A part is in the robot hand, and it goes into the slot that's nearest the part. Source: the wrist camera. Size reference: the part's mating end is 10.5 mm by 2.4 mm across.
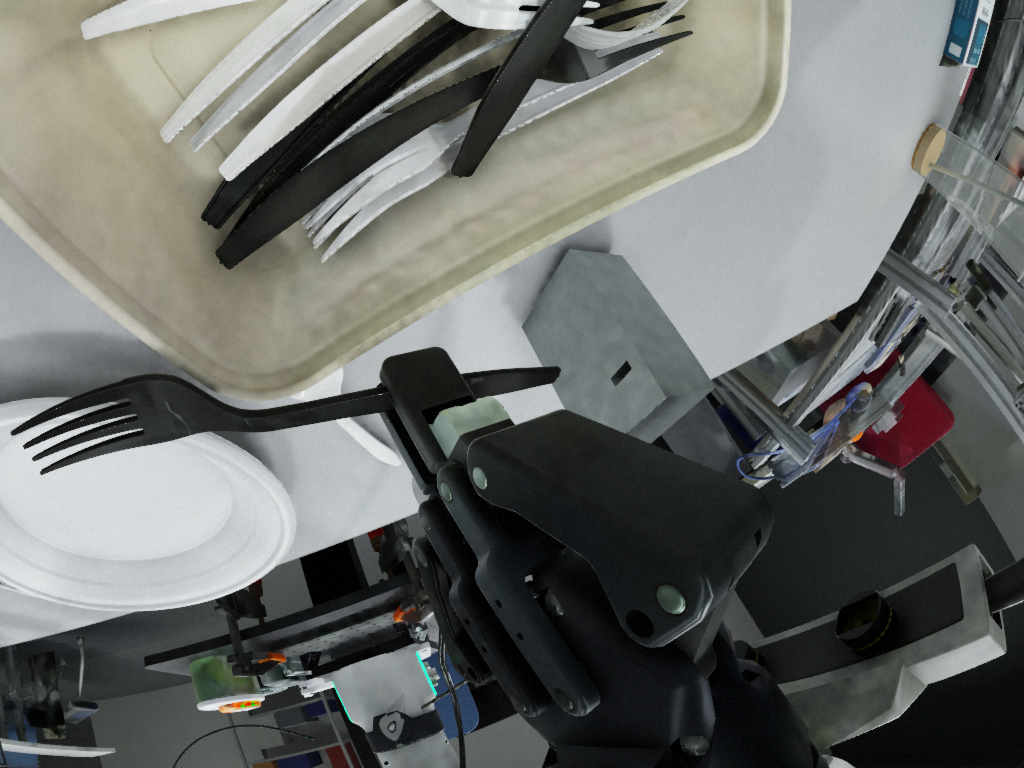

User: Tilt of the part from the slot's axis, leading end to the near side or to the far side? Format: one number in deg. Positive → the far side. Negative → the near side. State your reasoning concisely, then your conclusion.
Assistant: Leading end at (558, 374)
50 mm back along its center line: (435, 394)
If it were straight, that would be at (434, 388)
The difference has a component of 0.1 px to the near side
At about 1.23 px/mm, that's 0.1 / 1.23 = 0.1 mm
Its tail end leans asin(0.1 / 50) = 0° that way
So: 0

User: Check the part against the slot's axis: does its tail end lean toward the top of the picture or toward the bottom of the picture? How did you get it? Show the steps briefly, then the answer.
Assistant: Leading end at (558, 374)
50 mm back along its center line: (435, 394)
If it were straight, that would be at (434, 388)
The difference has a component of 6.0 px toward the bottom of the picture
At about 3.18 px/mm, that's 6.0 / 3.18 = 1.9 mm
Its tail end leans asin(1.9 / 50) = 2° that way, so its leading end points toward the top of the picture
So: Down

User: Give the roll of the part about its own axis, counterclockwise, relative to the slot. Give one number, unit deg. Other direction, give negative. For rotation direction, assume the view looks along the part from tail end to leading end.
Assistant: +6

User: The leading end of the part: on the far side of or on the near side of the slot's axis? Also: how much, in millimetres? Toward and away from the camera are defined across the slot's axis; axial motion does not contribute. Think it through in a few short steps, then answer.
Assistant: Leading end at (558, 374), slot at (621, 373)
Gap along the axis ≈ 30.3 mm
Pushed straight in, it lands at (614, 368)
Its miss has a component of 5.7 px to the far side
Scale that way ≈ 1.74 px/mm
Offset = 5.7 / 1.74 = 3.3 mm
So: Far side, 3.3 mm

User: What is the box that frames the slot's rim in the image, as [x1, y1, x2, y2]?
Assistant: [610, 360, 632, 387]

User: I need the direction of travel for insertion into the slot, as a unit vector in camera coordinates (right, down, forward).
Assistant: [0.84, -0.10, 0.54]

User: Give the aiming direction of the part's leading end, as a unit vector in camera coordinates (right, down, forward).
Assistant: [0.83, -0.14, 0.54]

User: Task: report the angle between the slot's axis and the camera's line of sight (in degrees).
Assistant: 43 degrees
